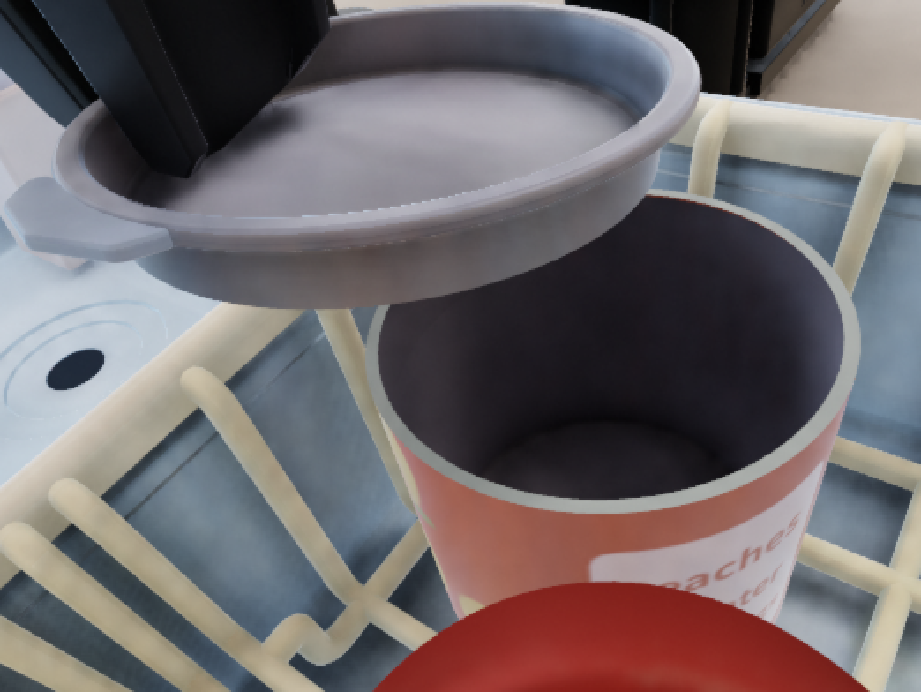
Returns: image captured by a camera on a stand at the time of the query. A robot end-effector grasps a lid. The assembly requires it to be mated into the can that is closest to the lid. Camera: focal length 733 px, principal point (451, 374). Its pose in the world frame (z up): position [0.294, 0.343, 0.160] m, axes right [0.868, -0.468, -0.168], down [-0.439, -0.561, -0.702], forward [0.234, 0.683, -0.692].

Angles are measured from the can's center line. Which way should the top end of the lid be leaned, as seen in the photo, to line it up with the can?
Left
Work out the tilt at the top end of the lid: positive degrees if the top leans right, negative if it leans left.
+4°
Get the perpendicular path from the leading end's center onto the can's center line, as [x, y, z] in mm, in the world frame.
[19.6, -10.5, 0.0]
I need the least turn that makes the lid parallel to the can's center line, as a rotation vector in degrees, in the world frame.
[3, -6, 0]
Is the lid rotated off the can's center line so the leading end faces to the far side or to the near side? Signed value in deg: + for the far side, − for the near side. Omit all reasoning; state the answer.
-5
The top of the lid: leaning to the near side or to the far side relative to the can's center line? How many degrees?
5 deg to the far side
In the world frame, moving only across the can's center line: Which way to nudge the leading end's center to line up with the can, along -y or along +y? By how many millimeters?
10.5 mm -y
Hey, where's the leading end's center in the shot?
(388, 161)
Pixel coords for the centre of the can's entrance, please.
(595, 316)
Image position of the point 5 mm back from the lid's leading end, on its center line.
(381, 117)
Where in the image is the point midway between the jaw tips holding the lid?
(211, 110)
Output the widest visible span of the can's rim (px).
465
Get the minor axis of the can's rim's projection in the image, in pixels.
306
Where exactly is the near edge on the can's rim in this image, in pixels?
(646, 500)
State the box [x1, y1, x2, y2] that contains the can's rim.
[377, 194, 842, 500]
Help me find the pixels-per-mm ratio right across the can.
7.6
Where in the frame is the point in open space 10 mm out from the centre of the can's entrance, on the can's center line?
(592, 255)
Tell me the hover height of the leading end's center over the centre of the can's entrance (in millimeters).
26.8
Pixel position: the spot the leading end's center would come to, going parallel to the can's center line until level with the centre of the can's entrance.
(432, 337)
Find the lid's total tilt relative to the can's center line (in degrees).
7
